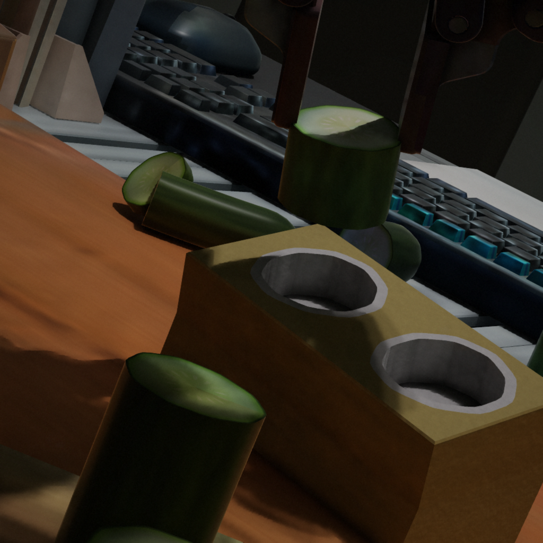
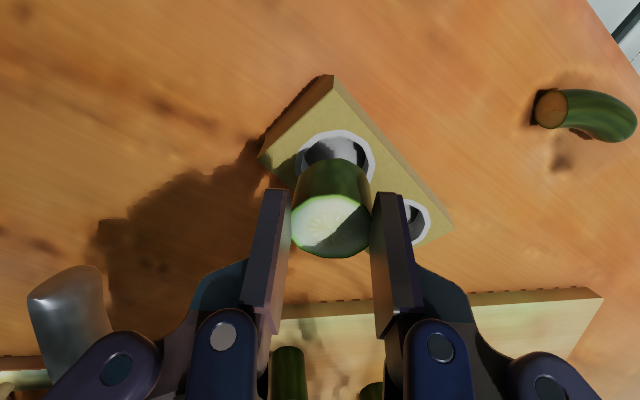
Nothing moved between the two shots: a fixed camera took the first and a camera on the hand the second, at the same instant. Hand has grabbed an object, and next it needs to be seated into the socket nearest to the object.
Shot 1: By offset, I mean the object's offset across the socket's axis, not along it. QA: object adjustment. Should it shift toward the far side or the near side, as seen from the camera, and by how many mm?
Near side, 2.7 mm

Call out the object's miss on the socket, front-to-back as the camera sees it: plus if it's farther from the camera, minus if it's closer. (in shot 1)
+2.7 mm

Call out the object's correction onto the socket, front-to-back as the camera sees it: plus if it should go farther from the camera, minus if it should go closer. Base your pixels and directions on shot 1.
-2.7 mm
